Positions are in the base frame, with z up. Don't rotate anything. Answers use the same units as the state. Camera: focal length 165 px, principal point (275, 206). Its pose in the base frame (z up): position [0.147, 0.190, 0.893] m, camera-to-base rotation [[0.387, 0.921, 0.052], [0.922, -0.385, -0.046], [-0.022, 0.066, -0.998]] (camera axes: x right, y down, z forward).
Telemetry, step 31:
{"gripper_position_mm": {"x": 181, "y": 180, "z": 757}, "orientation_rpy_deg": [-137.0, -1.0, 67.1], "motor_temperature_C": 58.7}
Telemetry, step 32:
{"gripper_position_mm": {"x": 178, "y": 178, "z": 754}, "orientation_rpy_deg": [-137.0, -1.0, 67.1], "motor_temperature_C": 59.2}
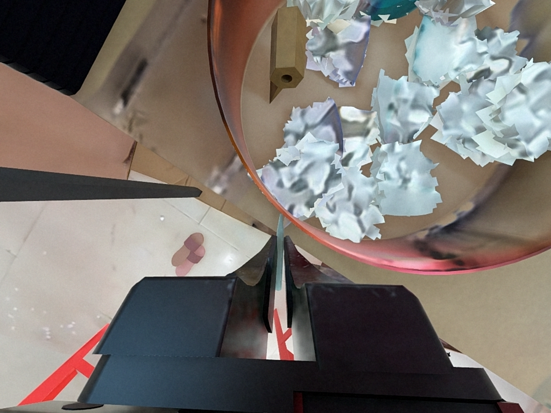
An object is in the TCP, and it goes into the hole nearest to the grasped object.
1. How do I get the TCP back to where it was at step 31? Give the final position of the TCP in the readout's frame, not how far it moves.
{"x": 181, "y": 180, "z": 757}
